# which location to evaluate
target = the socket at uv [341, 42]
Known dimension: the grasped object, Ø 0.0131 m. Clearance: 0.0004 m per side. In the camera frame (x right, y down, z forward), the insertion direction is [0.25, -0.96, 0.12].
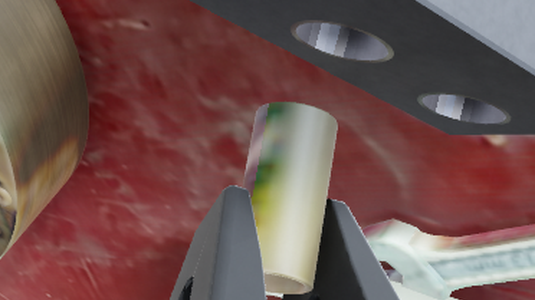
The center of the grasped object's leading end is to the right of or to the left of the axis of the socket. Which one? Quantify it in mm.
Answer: 3.6 mm left
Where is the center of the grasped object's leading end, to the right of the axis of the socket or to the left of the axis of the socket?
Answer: Left
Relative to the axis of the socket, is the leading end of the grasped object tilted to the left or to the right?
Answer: Left
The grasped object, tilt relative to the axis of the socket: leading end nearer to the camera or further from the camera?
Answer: Further
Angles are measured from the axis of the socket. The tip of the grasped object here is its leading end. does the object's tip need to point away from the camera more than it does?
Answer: no
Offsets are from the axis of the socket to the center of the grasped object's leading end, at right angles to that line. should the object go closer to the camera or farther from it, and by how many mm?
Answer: closer to the camera, 12.5 mm
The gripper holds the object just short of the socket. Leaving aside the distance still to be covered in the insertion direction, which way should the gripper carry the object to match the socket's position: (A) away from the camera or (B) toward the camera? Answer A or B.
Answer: B
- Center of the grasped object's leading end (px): [296, 119]
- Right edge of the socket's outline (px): [387, 54]
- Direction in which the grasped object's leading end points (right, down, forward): [0.15, -0.94, 0.29]
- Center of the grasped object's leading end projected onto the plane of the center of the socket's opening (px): [312, 59]
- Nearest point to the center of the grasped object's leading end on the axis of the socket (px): [324, 106]
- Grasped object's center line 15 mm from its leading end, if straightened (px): [272, 209]
